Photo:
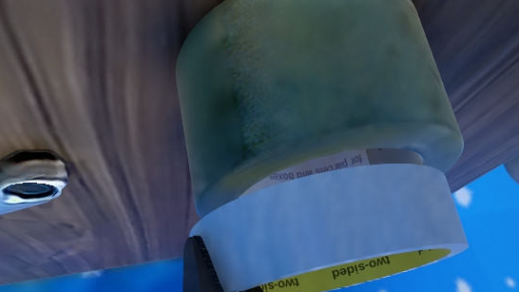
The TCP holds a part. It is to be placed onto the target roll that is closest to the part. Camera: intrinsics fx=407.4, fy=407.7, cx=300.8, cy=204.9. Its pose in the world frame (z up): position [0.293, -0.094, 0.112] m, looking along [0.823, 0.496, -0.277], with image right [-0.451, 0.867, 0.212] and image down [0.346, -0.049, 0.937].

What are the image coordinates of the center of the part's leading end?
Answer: (318, 217)

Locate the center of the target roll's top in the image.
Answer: (329, 191)

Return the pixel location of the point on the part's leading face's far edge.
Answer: (326, 240)

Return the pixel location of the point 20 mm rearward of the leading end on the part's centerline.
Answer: (330, 270)

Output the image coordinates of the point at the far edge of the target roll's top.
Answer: (335, 220)

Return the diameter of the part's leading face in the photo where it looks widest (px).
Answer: 262 px

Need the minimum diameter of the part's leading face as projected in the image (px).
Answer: 67 px

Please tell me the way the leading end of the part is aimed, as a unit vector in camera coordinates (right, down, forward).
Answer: [-0.21, -0.94, 0.28]

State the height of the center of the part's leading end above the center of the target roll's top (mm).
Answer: 16 mm

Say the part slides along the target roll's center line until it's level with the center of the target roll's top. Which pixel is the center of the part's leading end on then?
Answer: (309, 178)

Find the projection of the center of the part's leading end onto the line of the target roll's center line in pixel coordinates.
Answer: (338, 226)

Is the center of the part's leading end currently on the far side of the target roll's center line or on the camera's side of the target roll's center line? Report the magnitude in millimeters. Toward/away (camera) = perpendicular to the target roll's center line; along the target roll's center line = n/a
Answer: camera's side, 23 mm

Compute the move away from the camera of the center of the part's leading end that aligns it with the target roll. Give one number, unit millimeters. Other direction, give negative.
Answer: 23

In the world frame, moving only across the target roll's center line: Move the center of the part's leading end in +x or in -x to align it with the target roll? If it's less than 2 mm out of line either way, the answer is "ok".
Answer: +x

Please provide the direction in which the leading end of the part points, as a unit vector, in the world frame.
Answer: [0.00, 0.00, -1.00]

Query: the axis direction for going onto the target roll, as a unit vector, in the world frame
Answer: [0.00, 0.00, -1.00]

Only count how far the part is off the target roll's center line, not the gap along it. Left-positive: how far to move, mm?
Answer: -7 mm

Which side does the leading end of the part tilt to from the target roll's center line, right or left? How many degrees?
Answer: 0 degrees
